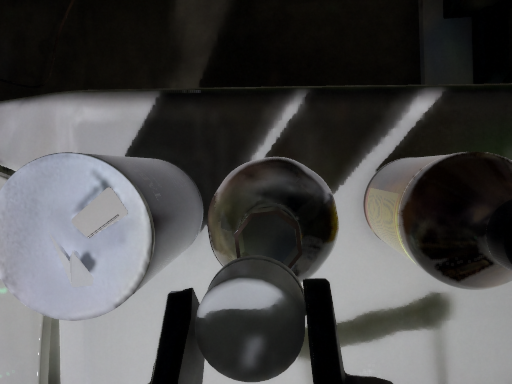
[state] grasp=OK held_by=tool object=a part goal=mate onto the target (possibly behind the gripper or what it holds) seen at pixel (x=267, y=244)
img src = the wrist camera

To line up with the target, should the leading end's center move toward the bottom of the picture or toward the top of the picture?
up
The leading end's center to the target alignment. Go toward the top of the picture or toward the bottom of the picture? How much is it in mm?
up, 14.3 mm
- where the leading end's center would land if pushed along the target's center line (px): x=260, y=283
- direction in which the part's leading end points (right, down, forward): [0.08, -0.10, 0.99]
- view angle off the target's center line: 10 degrees
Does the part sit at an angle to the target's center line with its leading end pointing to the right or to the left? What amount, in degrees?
right, 1 degree
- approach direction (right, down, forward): [0.06, -0.05, 1.00]
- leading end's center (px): x=255, y=303
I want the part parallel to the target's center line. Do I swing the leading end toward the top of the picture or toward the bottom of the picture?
down
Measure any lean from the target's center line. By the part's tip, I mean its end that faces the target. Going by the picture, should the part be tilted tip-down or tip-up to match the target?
tip-down
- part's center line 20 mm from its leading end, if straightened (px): x=250, y=327
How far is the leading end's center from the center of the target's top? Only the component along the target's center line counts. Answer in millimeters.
Unclear when looking along the axis: about 16 to 33 mm. A side view would settle it.
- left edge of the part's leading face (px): x=206, y=302
